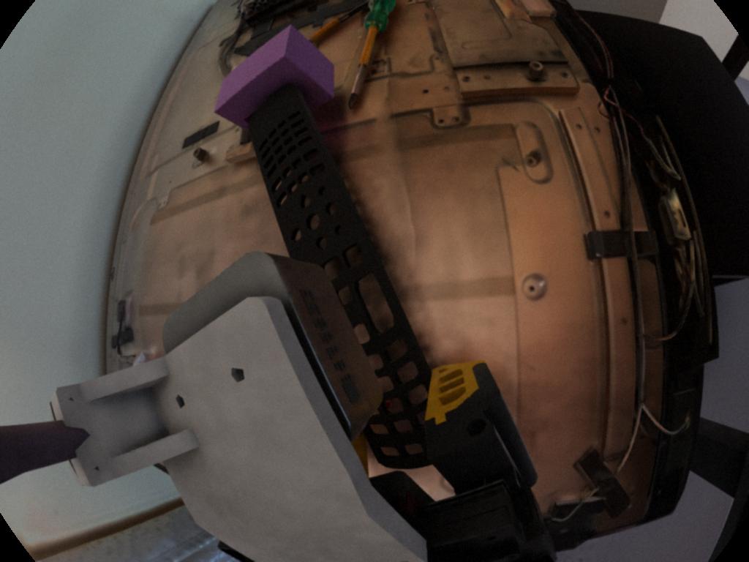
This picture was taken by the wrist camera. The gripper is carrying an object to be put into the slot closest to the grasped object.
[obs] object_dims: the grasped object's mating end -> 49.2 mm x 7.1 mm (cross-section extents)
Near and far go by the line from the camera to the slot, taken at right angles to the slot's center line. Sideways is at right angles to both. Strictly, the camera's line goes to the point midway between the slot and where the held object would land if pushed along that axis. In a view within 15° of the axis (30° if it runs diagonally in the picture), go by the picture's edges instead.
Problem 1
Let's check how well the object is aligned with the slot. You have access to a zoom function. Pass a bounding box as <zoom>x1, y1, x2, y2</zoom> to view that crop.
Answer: <zoom>80, 0, 410, 330</zoom>
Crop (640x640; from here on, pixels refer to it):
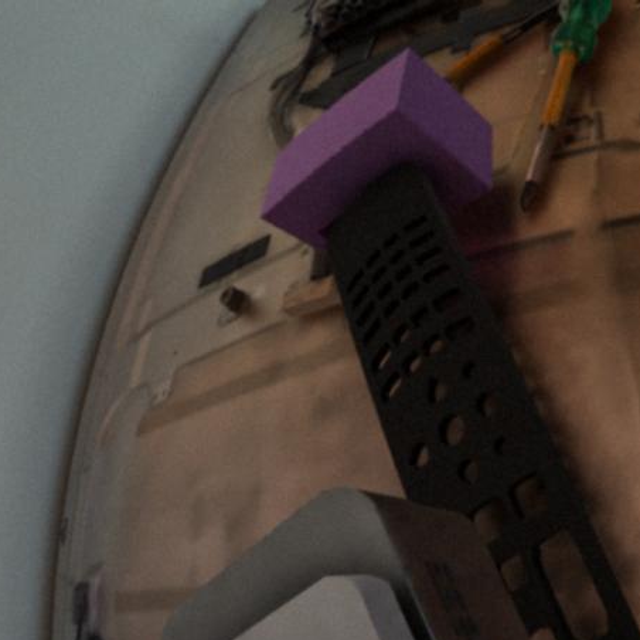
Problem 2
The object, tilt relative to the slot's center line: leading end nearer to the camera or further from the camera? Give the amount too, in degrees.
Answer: 8 degrees further
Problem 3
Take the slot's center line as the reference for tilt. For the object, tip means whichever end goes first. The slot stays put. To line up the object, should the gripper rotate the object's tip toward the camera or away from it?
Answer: Rotate the tip 8° toward the camera.
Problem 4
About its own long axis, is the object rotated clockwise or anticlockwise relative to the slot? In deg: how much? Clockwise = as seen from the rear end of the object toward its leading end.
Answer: 0 degrees
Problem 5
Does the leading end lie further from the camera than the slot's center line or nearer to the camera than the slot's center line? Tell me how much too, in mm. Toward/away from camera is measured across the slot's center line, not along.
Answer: 10.9 mm nearer
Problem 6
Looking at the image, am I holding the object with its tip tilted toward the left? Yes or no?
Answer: Yes
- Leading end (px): (367, 195)
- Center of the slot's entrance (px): (362, 207)
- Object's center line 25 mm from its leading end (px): (381, 234)
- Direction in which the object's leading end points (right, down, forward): [-0.40, -0.89, 0.19]
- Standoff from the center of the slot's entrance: 3.4 mm
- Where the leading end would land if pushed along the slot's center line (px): (368, 189)
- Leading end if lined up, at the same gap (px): (361, 213)
